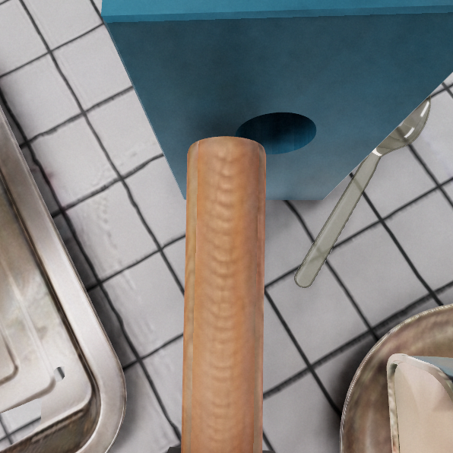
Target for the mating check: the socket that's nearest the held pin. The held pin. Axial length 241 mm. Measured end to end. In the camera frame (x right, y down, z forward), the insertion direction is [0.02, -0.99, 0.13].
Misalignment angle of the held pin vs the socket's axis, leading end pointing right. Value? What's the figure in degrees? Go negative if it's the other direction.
1
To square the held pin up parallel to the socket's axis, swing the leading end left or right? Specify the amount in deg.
left, 1°
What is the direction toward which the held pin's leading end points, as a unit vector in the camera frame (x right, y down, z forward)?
[0.02, -1.00, -0.01]
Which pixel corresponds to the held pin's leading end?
[226, 149]
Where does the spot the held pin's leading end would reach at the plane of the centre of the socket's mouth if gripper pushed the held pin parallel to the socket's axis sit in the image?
[226, 132]
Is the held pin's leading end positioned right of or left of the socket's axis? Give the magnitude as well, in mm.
left, 15.9 mm
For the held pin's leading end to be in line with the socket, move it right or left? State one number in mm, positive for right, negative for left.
15.9
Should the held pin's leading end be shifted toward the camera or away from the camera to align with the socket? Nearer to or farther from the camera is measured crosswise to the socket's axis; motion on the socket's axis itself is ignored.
away
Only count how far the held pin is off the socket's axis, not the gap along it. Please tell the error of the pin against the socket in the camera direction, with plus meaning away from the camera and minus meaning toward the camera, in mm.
-3.6 mm
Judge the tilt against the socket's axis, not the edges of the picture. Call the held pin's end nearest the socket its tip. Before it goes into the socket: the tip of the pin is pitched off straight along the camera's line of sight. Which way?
Toward the lens
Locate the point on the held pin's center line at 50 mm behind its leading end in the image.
[223, 301]
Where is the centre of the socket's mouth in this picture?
[274, 136]
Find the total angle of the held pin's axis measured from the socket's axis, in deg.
8°
